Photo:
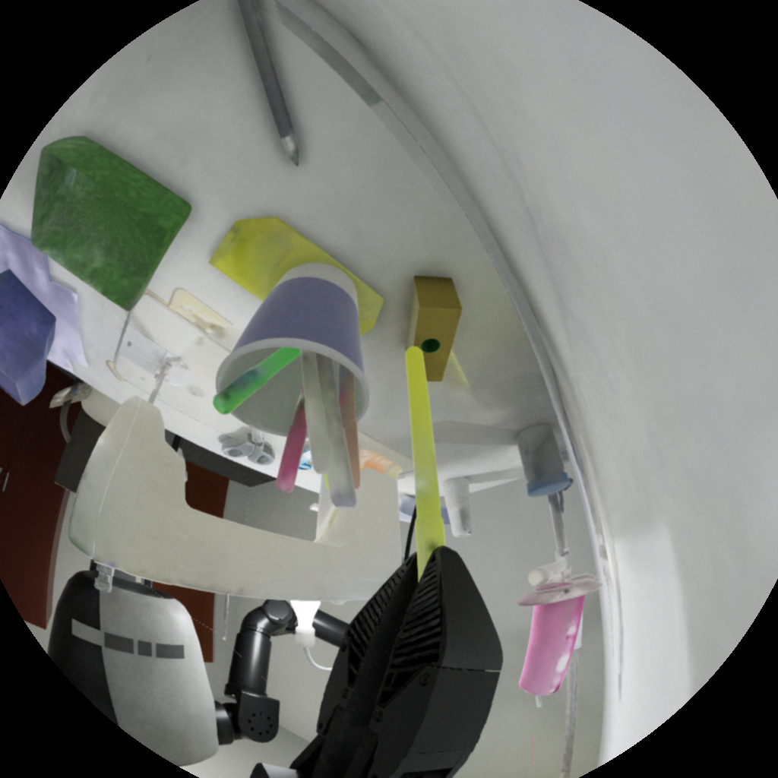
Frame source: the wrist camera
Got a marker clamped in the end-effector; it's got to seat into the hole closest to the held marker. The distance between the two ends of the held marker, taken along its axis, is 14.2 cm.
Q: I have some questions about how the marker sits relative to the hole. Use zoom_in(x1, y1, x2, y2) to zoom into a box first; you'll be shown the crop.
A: zoom_in(330, 270, 480, 420)
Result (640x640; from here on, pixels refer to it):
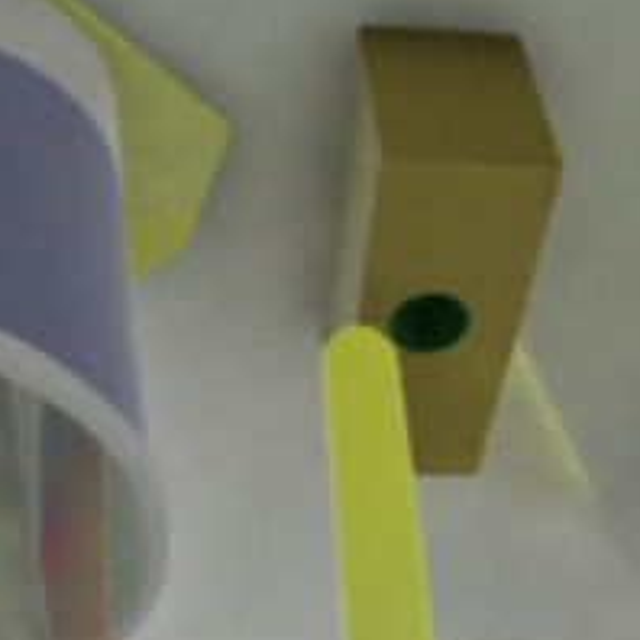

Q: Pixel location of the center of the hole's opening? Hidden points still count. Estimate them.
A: (429, 323)

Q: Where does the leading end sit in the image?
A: (356, 343)

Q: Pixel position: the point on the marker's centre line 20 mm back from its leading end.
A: (367, 449)

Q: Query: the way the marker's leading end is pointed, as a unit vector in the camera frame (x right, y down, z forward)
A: [-0.02, -0.80, 0.60]

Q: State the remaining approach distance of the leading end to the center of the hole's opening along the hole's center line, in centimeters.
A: 2.1 cm

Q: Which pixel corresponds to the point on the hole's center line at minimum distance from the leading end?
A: (445, 420)

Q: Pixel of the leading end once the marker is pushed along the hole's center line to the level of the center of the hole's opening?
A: (345, 246)

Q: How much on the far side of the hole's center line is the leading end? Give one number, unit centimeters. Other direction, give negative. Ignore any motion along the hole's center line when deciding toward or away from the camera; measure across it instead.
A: -2.0

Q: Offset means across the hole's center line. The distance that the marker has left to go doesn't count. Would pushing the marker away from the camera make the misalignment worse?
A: No

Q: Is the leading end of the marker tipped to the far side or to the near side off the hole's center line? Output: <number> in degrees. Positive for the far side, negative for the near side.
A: 1

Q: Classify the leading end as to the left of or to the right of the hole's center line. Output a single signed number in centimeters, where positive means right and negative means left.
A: -1.2

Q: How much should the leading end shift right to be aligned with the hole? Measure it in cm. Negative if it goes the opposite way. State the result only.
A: 1.2

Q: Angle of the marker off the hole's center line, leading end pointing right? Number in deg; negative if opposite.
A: 0
